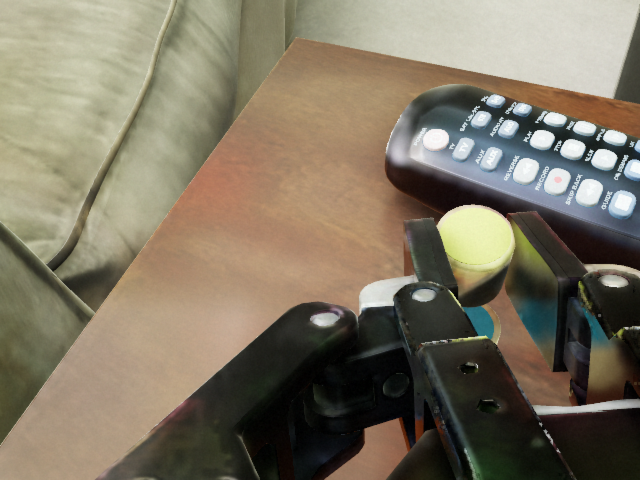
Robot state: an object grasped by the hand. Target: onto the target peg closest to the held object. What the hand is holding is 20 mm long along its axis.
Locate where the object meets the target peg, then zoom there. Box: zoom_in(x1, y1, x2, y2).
zoom_in(400, 180, 610, 390)
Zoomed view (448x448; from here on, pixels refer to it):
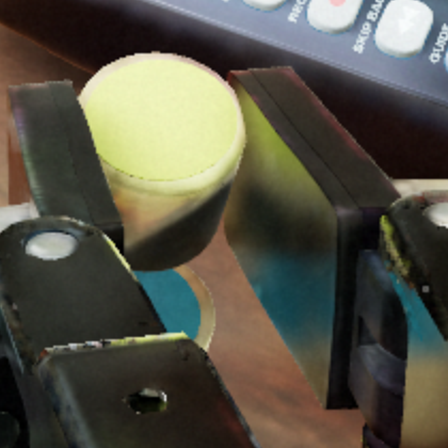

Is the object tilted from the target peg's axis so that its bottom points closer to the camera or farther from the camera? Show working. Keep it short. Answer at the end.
Bottom at (140, 206)
10 mm back along its center line: (151, 162)
If it were straight, that would be at (153, 150)
The difference has a component of 11.1 px closer to the camera
At about 6.48 px/mm, that's 11.1 / 6.48 = 1.7 mm
Its top leans asin(1.7 / 10) = 10° that way, so its bottom points farther from the camera
Answer: farther

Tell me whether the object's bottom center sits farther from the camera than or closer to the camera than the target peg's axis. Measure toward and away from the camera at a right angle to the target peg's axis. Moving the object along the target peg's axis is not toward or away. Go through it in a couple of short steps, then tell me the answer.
Bottom at (140, 206), target peg at (140, 302)
Gap along the axis ≈ 9.8 mm
Pushed straight on, it lands at (129, 256)
Its miss has a component of 41.7 px farther from the camera
Scale that way ≈ 6.46 px/mm
Offset = 41.7 / 6.46 = 6.5 mm
Answer: farther
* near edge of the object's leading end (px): (125, 272)
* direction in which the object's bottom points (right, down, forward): [0.06, 0.54, 0.84]
